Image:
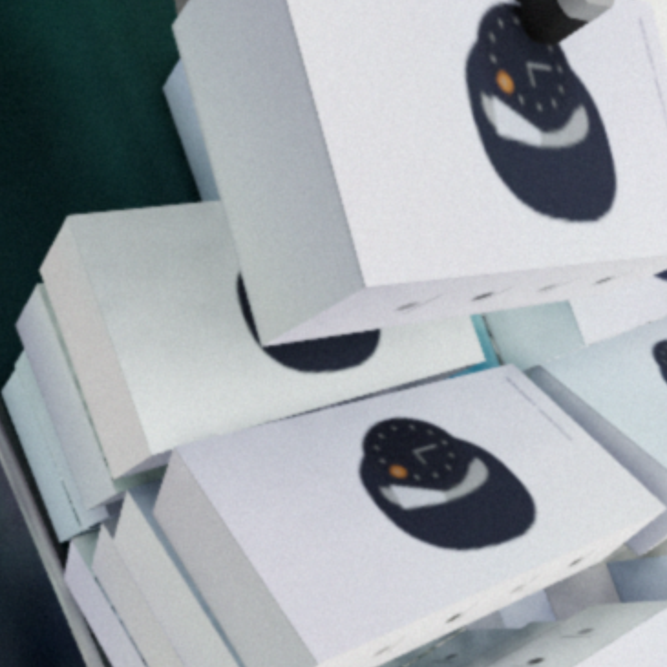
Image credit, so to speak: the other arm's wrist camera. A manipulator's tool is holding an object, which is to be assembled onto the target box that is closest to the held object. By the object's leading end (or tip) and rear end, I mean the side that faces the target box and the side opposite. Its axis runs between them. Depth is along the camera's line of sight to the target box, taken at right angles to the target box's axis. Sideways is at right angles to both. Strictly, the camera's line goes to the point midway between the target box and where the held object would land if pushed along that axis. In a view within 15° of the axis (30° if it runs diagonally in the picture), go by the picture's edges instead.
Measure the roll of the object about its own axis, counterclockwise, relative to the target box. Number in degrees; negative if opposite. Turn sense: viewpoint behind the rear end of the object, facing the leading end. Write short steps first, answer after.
Across its leading end, its midline runs from (394, 57) to (465, 315)
Matched to the target box, that would run from (391, 56) to (468, 315)
So it's rolled about 2° clockwise
=> -2
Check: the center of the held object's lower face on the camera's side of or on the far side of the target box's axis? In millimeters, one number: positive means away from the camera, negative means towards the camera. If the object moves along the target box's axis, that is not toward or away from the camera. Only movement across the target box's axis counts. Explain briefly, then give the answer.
Leading end at (430, 186), target box at (305, 297)
Gap along the axis ≈ 53.4 mm
Pushed straight on, it lands at (318, 274)
Its miss has a component of 23.1 px away from the camera
Scale that way ≈ 2.05 px/mm
Offset = 23.1 / 2.05 = 11.3 mm
=> +11.3
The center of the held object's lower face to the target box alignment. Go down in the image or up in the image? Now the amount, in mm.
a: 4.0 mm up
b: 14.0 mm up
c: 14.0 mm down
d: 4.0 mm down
d
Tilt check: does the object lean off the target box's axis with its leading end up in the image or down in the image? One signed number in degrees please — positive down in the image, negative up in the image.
-4
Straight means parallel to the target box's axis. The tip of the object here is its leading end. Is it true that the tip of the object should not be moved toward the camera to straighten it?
Yes
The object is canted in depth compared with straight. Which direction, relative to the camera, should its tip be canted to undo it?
Away from the camera
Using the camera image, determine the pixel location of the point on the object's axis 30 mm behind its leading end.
(526, 122)
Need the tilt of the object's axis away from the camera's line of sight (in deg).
59 degrees
